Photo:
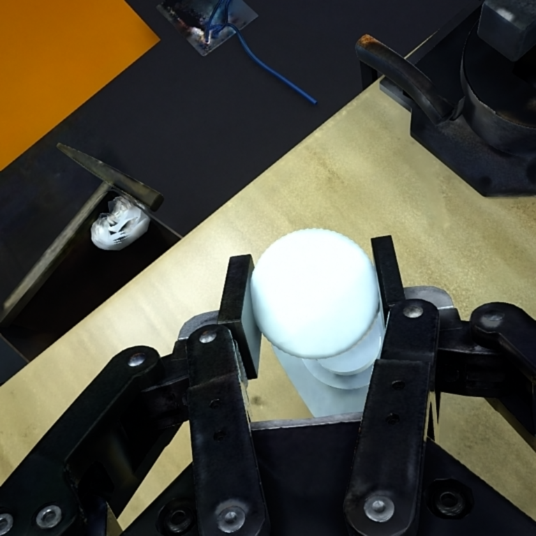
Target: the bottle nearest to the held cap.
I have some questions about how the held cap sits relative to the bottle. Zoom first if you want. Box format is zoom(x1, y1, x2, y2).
zoom(240, 170, 460, 390)
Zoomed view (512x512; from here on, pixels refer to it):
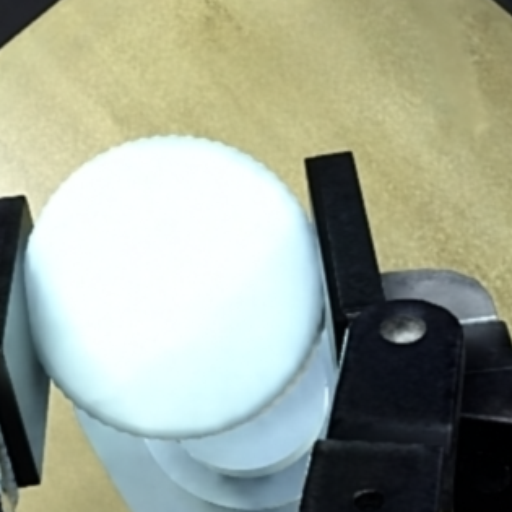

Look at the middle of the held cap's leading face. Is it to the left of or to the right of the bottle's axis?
Left

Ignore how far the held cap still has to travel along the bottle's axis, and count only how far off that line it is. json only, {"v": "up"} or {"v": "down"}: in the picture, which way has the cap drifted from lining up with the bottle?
{"v": "up"}

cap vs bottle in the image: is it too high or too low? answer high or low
high

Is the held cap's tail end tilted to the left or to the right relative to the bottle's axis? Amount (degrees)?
Right, 1°

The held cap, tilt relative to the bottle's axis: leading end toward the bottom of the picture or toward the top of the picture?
Up

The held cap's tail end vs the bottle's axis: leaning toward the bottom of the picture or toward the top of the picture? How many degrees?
Down, 11°

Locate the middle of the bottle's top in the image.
(239, 384)

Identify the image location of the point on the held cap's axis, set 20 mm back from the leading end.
(168, 285)

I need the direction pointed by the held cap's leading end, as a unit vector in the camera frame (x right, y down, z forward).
[0.20, 0.10, 0.97]

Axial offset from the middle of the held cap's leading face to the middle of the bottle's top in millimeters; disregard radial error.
Unclear when looking along the axis: about 30 to 54 mm. A look from the side would settle it.
